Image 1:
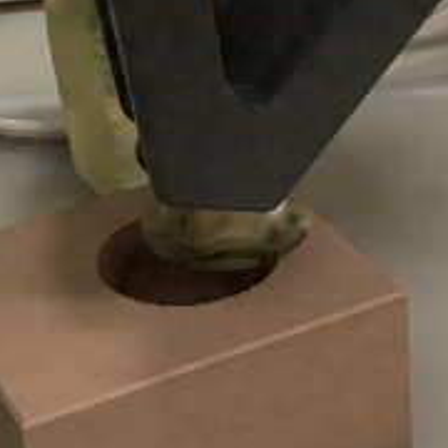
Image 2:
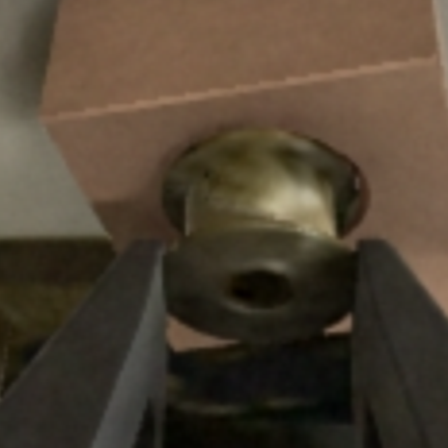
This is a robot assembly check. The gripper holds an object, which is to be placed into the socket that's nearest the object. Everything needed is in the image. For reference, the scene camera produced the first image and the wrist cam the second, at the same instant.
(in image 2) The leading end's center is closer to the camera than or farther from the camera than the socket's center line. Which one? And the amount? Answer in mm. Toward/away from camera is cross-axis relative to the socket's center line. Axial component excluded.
5 mm closer

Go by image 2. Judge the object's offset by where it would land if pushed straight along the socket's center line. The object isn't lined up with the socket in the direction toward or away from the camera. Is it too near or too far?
Too near

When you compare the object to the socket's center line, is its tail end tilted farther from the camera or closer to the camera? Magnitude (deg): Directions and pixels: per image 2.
1° closer

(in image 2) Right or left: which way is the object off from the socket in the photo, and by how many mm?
Left, 1 mm

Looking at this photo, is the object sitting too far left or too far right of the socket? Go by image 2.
It's sitting too far left.
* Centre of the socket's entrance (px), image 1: [188, 254]
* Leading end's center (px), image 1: [226, 225]
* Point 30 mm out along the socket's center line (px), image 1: [167, 29]
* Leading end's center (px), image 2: [260, 192]
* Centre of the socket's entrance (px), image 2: [266, 199]
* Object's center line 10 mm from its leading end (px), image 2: [259, 275]
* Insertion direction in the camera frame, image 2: [0.00, -0.71, 0.71]
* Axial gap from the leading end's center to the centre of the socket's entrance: 3 mm
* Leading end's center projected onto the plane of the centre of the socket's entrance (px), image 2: [260, 171]
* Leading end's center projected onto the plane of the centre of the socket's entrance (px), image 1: [227, 244]
